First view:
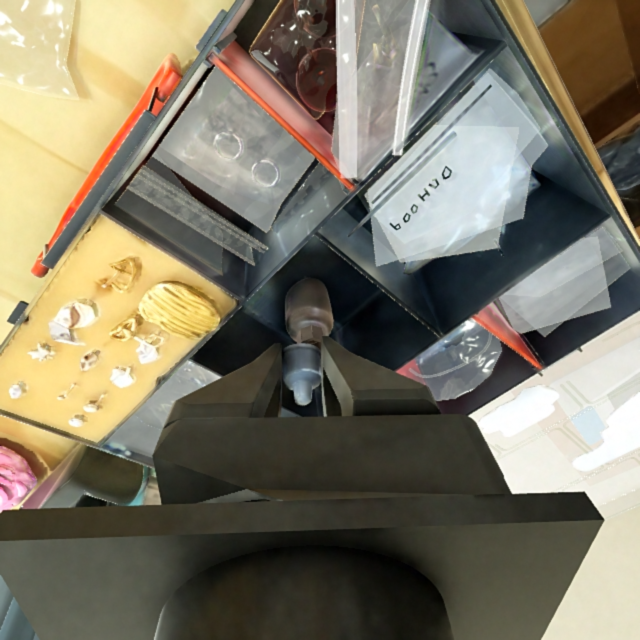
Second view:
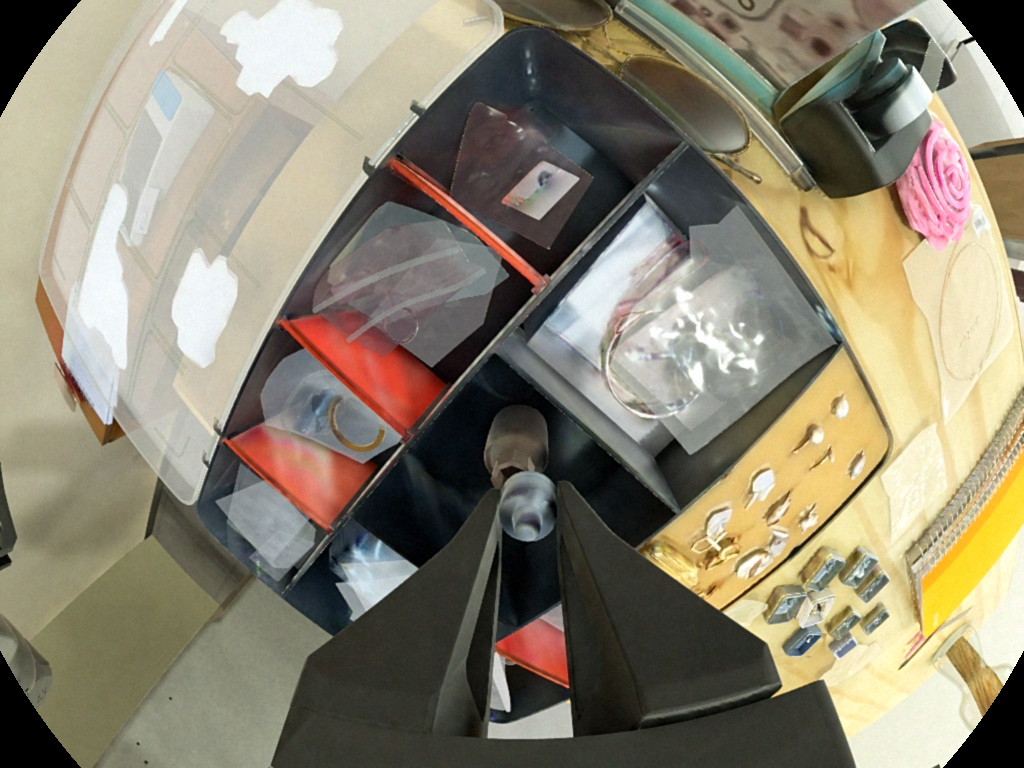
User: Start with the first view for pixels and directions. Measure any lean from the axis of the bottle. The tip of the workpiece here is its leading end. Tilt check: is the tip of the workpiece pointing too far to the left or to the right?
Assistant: right
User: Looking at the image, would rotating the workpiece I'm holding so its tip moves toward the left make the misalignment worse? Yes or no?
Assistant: No
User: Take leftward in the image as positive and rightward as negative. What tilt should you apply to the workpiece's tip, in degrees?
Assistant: 2°
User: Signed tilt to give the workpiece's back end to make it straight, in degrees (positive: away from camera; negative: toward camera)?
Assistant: -11°
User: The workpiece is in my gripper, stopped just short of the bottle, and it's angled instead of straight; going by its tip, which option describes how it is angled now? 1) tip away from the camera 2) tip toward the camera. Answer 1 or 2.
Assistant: 2
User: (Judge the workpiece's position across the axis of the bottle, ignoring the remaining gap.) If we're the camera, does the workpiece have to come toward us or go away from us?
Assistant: away from us
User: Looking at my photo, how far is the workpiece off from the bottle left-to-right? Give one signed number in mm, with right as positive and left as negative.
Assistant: -5.3 mm
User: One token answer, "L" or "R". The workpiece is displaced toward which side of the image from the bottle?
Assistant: L
